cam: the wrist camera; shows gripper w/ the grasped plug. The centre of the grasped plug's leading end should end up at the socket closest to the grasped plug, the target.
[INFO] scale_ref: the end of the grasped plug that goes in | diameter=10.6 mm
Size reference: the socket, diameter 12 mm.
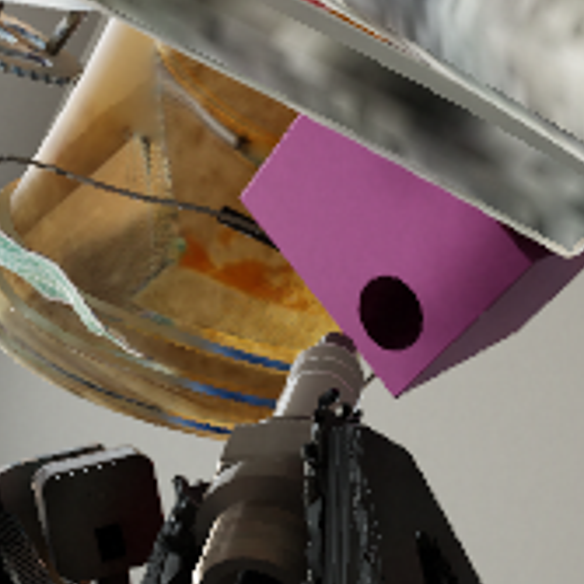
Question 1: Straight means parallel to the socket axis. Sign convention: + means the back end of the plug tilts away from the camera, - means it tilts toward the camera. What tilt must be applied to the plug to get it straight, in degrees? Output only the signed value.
+21
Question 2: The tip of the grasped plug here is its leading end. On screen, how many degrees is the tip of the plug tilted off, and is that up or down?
22°, up
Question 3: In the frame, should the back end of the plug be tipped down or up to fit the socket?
up
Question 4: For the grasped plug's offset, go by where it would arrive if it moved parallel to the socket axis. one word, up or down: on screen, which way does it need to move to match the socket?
up
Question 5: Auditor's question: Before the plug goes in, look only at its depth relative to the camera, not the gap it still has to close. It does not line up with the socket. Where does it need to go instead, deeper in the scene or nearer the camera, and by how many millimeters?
Nearer the camera, 3 mm
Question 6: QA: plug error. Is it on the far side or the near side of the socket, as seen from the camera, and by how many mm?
Far side, 3 mm
